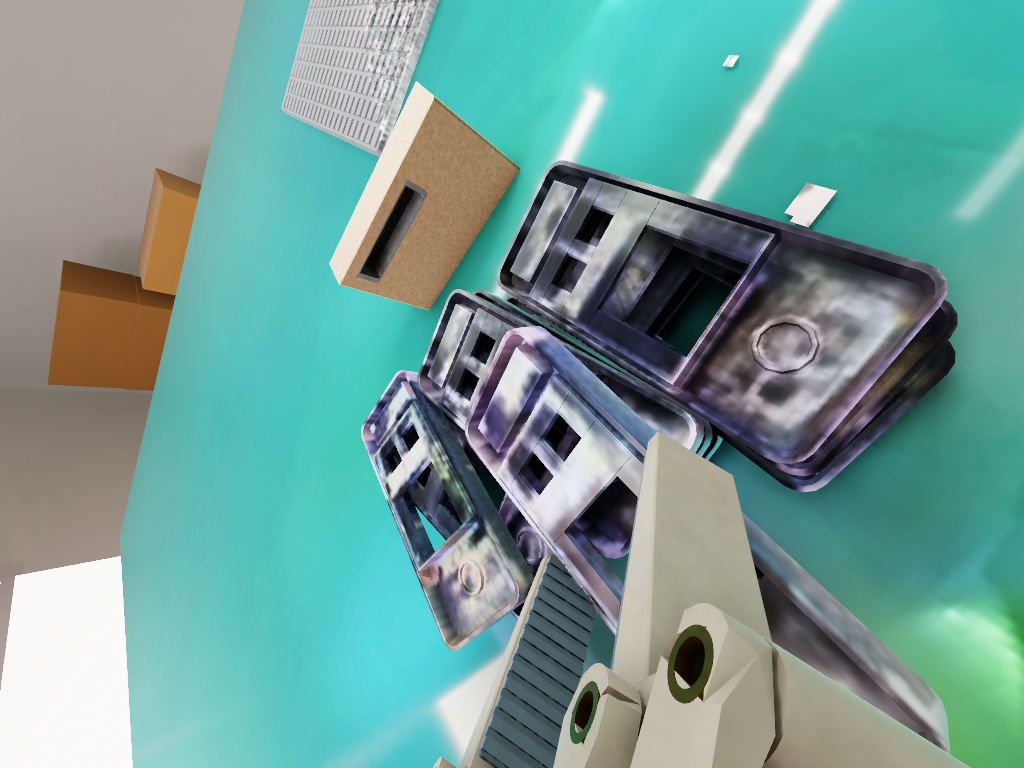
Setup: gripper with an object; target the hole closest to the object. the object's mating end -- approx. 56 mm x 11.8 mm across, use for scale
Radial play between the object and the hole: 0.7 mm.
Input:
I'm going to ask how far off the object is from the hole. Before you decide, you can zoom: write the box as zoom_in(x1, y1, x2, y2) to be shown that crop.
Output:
zoom_in(190, 30, 810, 650)
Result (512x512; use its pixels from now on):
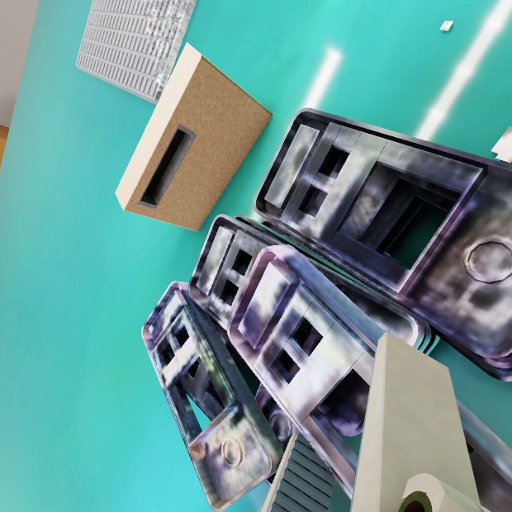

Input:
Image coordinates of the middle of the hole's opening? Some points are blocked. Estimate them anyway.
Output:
[166, 170]

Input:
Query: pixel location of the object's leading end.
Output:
[251, 288]

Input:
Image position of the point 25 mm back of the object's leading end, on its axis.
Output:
[287, 328]

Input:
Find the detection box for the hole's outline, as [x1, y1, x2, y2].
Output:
[140, 128, 194, 205]

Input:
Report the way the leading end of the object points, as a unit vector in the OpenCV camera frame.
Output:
[-0.61, -0.66, 0.44]

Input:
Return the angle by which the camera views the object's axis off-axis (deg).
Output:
62

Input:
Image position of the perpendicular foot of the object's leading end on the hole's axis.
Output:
[258, 307]

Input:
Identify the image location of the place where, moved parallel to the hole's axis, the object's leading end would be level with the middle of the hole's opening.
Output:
[154, 146]

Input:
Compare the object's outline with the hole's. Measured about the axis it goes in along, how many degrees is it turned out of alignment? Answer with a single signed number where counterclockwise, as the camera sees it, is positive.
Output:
+16 degrees

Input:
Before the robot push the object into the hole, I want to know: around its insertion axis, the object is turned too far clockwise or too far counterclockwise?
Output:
Too far counterclockwise

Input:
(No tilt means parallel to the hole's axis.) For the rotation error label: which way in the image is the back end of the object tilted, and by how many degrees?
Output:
Right, 7°

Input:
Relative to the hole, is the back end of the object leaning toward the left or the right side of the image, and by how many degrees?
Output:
Toward the right side, 7 degrees

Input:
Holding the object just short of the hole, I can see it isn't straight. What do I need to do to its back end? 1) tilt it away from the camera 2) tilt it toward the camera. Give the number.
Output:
2

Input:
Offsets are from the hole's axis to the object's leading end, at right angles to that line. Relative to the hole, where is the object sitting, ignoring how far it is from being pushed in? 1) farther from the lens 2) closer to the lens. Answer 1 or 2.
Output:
2
